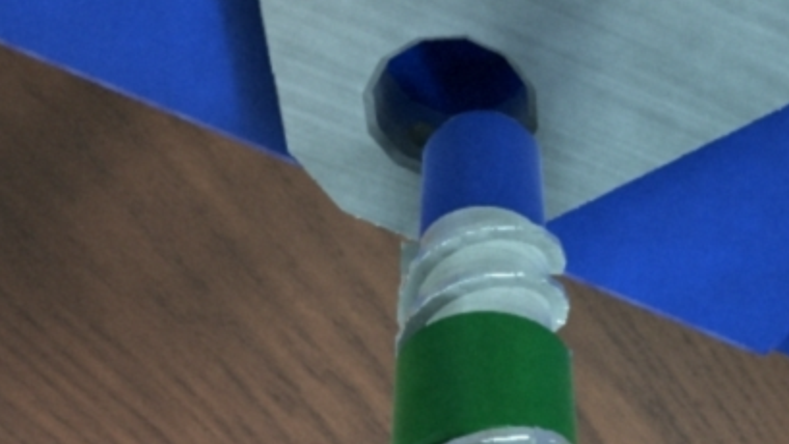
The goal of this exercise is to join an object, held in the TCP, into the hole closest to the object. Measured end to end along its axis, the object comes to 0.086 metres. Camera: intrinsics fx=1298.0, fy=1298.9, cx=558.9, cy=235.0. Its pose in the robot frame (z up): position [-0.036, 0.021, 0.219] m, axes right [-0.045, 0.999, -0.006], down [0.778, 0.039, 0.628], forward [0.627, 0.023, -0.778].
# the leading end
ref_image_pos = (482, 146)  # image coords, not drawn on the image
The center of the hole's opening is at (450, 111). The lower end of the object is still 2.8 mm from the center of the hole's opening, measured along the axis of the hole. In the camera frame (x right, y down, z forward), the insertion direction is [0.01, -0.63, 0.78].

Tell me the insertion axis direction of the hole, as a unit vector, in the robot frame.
[0.00, 0.00, -1.00]
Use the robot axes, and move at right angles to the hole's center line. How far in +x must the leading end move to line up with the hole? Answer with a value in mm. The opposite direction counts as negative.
-3.5
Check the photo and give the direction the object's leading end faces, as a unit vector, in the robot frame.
[-0.09, -0.06, -0.99]
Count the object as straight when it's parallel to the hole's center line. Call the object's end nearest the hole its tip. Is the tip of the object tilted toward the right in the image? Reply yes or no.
no
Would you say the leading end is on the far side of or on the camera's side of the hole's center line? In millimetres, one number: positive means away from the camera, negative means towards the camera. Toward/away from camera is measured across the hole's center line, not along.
3.1
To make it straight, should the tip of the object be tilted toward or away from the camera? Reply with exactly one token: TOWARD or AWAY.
AWAY
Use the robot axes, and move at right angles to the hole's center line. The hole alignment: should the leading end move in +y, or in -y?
-y
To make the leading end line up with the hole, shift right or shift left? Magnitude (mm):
4.7 mm left
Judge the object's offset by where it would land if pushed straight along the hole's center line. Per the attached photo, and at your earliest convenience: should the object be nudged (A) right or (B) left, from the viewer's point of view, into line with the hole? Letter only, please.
B
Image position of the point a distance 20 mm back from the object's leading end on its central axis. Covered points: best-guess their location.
(482, 251)
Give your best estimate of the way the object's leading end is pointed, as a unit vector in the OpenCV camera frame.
[-0.05, -0.70, 0.72]
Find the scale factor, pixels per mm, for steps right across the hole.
7.5
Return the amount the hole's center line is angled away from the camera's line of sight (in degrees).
34
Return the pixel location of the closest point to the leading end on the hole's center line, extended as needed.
(449, 123)
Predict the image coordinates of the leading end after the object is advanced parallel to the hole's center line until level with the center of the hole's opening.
(483, 134)
